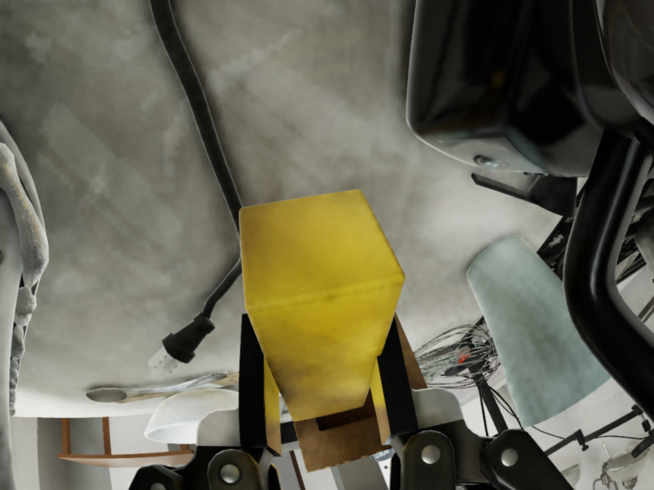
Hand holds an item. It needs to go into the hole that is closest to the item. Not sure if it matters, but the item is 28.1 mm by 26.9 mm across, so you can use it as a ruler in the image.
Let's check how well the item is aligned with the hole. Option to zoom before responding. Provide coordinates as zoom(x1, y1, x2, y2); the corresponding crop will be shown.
zoom(150, 170, 470, 490)
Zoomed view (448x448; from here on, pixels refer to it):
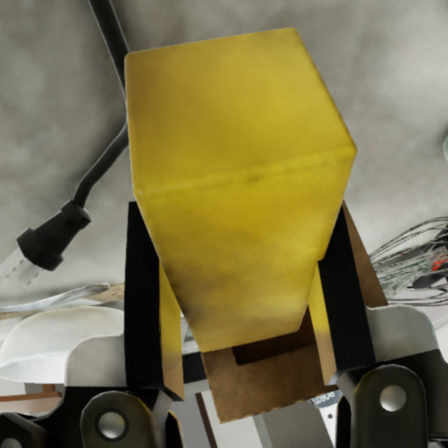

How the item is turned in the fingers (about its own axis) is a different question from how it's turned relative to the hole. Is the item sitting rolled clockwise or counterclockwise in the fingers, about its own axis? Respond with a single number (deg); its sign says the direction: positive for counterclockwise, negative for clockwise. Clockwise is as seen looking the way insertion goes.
8

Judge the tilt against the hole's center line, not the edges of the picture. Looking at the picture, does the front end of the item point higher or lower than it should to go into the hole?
lower

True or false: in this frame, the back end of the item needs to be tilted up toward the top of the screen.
False

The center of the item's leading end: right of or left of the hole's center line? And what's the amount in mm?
Left, 10.0 mm

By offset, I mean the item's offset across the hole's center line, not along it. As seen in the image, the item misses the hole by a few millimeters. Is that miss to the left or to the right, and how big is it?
To the left, 10.0 mm

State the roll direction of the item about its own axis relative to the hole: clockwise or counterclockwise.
Clockwise

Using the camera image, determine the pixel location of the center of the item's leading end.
[239, 300]

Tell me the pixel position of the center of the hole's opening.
[273, 306]

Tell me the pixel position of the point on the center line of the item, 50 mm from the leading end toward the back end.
[234, 214]

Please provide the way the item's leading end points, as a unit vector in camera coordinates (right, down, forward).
[0.00, 0.69, 0.72]

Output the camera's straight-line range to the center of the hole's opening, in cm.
14.0 cm

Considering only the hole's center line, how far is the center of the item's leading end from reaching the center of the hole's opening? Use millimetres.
Hard to tell from nearly end-on: about 0 to 15 mm. A side view would settle it.

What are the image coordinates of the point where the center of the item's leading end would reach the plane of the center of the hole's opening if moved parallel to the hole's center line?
[240, 306]

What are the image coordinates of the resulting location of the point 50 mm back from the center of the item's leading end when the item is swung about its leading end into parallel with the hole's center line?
[231, 233]

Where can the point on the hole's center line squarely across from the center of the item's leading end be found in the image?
[274, 299]

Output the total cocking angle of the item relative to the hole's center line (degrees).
5°
